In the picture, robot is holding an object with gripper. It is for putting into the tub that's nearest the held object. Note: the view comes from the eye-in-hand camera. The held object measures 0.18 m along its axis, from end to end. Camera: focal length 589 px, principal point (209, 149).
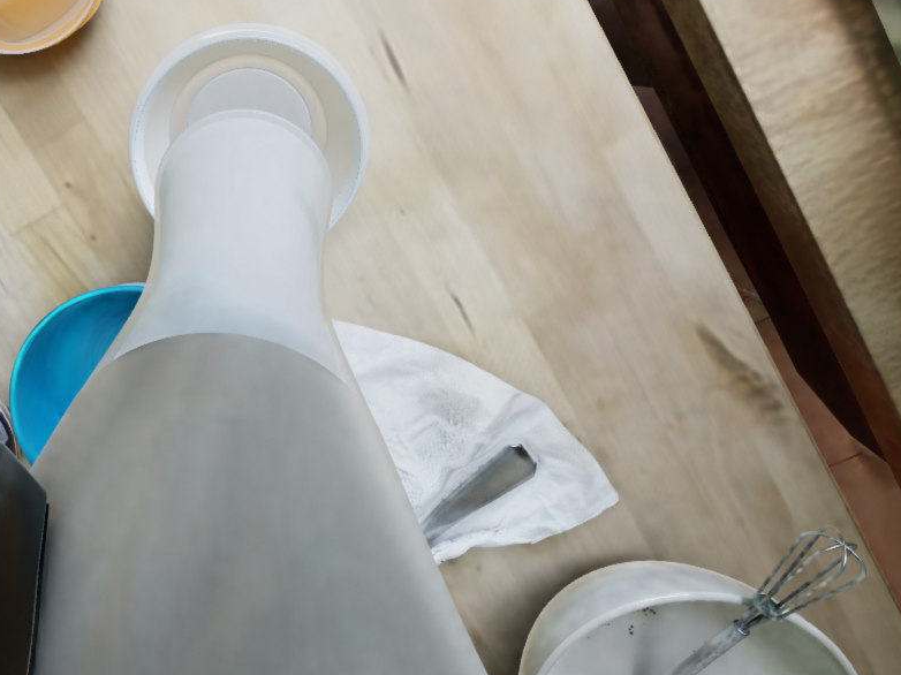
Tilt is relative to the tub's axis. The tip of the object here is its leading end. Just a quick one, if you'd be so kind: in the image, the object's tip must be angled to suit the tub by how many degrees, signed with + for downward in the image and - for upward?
+5°
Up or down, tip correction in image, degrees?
Down 5°
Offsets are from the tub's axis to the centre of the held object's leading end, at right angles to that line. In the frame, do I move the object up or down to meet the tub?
up
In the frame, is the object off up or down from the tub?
down
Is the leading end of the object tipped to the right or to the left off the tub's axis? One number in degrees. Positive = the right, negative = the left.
0
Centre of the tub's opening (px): (245, 153)
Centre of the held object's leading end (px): (242, 195)
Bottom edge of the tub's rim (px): (244, 262)
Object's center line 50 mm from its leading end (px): (237, 255)
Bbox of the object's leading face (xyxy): [155, 109, 332, 276]
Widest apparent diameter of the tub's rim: 227 px
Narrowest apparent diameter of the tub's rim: 220 px
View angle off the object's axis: 19 deg
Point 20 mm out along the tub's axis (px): (244, 163)
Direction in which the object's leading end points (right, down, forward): [0.08, -0.25, 0.96]
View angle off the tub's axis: 10 deg
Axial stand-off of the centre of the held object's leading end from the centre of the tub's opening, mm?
Can't tell exactly when looking along the axis: roughly 0 to 17 mm. A look from the side would help.
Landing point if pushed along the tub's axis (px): (243, 188)
